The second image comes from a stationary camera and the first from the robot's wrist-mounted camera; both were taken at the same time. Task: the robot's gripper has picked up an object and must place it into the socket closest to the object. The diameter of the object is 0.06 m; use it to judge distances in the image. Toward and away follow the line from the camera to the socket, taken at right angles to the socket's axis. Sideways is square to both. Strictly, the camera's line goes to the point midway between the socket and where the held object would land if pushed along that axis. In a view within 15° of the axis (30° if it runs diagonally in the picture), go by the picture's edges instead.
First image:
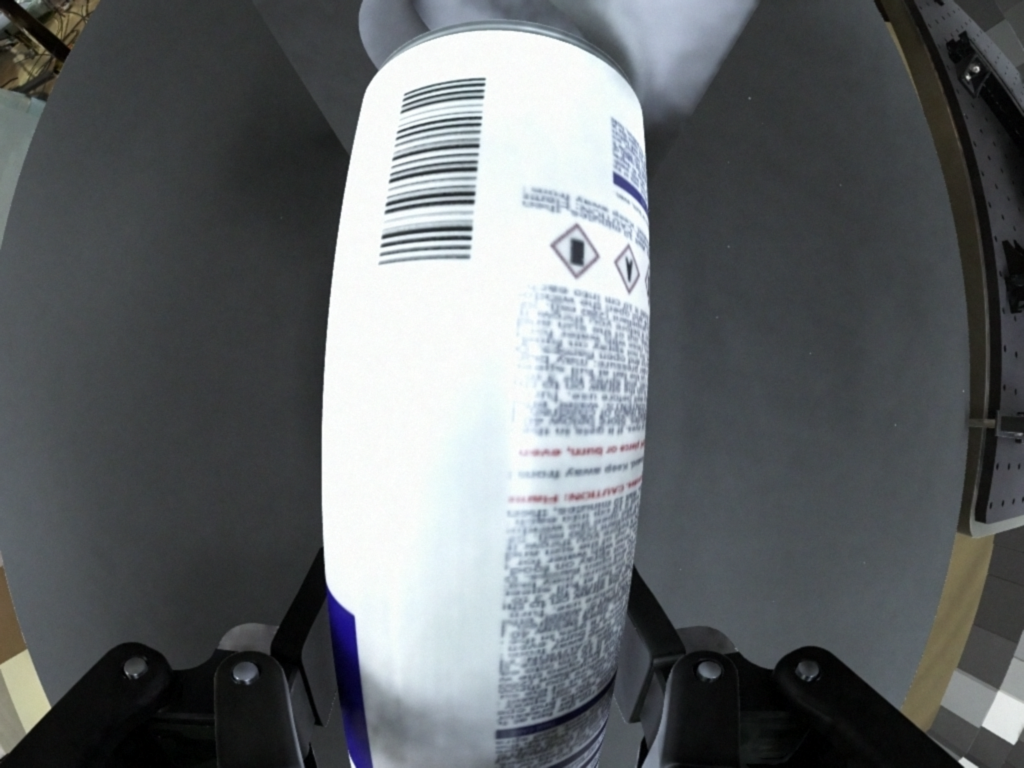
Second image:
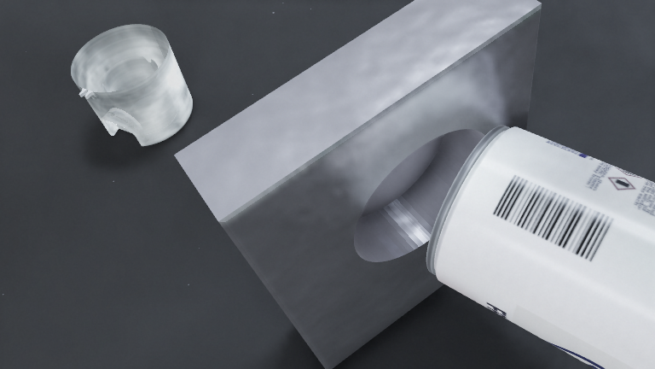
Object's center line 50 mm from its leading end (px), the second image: (609, 268)
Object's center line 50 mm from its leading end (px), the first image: (488, 329)
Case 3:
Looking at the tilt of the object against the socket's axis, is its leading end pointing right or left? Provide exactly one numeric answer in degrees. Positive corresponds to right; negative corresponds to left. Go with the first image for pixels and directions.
-19
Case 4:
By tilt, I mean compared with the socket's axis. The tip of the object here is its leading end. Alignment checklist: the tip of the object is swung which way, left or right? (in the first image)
left
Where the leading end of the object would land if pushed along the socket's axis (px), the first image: (519, 80)
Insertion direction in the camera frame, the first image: [0.38, -0.92, 0.05]
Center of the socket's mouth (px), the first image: (473, 66)
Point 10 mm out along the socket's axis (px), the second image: (442, 218)
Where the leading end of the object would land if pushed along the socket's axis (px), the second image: (449, 182)
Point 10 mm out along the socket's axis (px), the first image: (455, 94)
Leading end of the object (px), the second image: (467, 200)
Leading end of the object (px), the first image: (502, 109)
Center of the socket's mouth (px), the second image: (424, 199)
